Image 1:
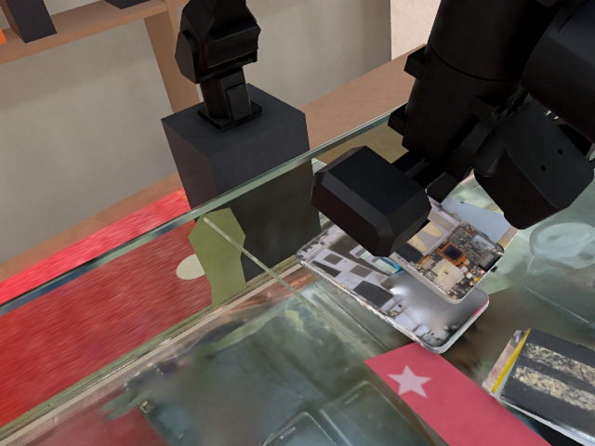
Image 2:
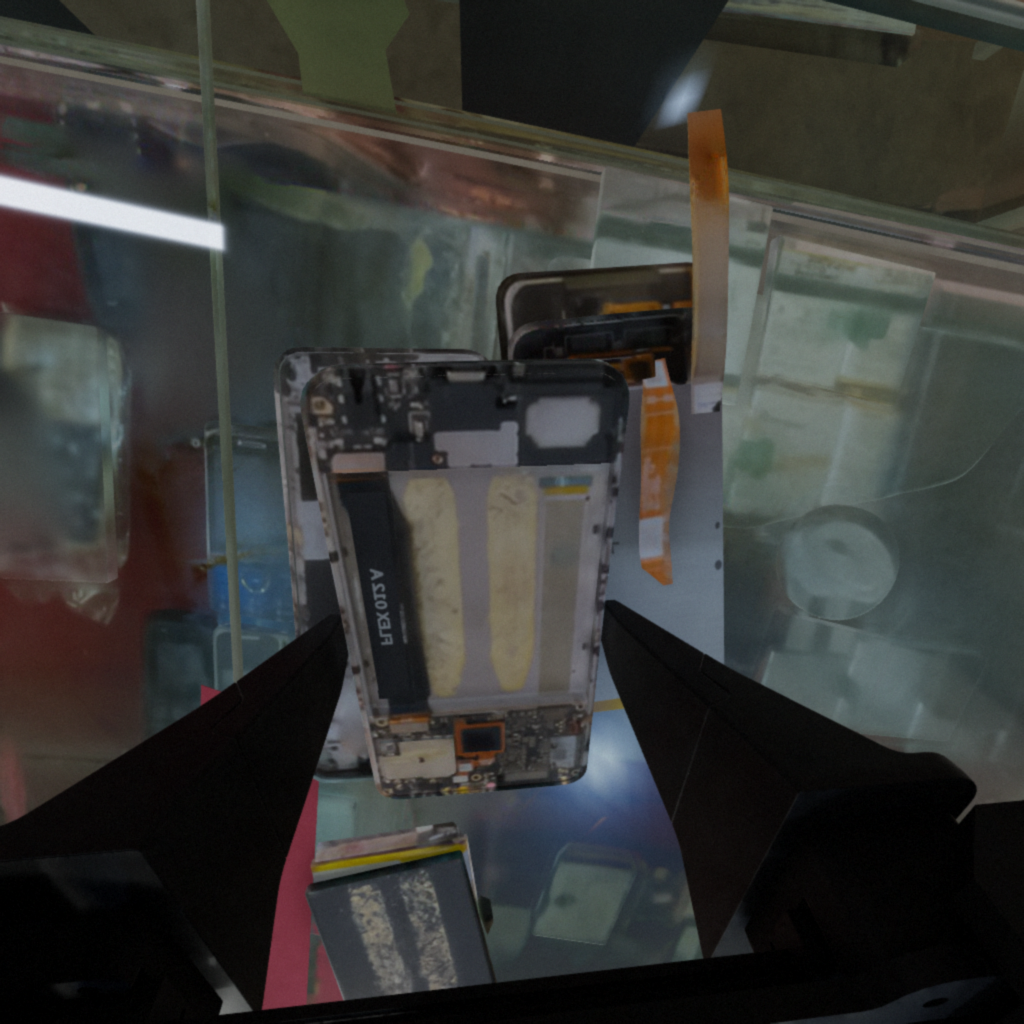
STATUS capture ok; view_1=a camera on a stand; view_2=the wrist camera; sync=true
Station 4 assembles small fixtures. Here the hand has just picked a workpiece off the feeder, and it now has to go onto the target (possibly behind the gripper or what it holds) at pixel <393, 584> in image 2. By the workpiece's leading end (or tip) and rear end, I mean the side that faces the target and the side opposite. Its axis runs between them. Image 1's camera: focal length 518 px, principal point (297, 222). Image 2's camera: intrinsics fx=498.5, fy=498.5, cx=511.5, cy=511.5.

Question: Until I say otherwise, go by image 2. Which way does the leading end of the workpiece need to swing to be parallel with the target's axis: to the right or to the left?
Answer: Right
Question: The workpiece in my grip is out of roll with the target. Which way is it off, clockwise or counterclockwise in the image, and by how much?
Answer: Counterclockwise, by 2°.
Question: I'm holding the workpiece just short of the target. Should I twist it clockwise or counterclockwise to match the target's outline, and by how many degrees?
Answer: Clockwise, 2 degrees.
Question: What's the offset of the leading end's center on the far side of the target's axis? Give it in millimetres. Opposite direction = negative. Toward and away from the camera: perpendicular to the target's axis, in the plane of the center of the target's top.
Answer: -7.2
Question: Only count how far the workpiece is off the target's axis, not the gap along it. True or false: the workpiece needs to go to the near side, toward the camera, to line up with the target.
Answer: False
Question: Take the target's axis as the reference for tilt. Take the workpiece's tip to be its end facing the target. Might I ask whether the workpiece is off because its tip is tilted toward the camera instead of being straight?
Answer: Yes
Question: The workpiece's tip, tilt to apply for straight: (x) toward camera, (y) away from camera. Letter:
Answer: y
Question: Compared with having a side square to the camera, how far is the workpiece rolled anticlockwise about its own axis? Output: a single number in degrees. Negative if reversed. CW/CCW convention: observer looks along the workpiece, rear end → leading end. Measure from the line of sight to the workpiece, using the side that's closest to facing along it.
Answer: 0
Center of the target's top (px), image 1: (384, 273)
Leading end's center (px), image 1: (404, 225)
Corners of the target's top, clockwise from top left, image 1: (289, 254), (344, 215), (495, 296), (439, 353)
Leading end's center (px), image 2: (476, 617)
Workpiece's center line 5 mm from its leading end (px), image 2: (477, 630)
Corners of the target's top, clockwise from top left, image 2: (268, 343), (496, 349), (491, 776), (305, 784)
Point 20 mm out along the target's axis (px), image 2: (382, 609)
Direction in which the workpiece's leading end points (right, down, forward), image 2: [-0.10, -0.48, 0.87]
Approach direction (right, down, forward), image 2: [-0.08, -0.22, 0.97]
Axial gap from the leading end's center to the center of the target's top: 31.2 mm
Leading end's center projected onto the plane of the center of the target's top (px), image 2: (475, 578)
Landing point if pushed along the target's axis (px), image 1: (404, 254)
